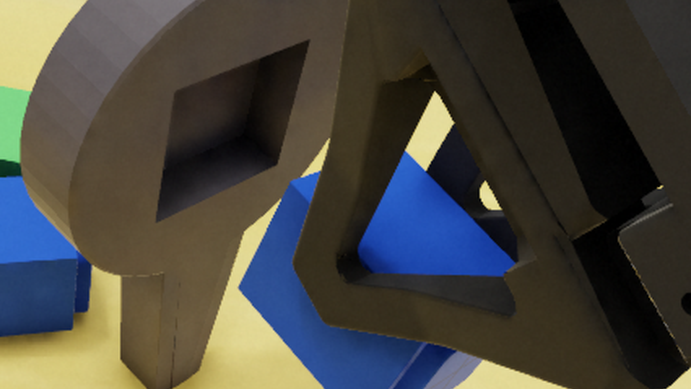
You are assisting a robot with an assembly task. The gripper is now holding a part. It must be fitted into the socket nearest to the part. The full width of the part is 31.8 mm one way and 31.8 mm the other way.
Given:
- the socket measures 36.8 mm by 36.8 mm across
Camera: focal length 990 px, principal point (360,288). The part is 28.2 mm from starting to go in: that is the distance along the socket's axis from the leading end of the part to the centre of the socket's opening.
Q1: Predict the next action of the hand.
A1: Tilt the part's tail end 5° toward the top of the picture and 3° to the near side, pivoting on its leading end. Turn it 7° counterclockwise, as seen from its tail end. Then push it straight in.
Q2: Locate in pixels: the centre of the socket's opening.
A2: (231,132)
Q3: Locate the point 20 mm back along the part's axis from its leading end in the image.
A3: (380,283)
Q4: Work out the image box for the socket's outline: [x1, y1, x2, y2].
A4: [154, 38, 310, 223]
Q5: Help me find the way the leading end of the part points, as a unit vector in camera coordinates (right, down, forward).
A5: [-0.65, -0.71, 0.28]
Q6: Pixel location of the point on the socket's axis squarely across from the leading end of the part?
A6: (321,213)
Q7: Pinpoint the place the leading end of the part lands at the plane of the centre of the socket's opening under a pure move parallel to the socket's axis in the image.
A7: (227,133)
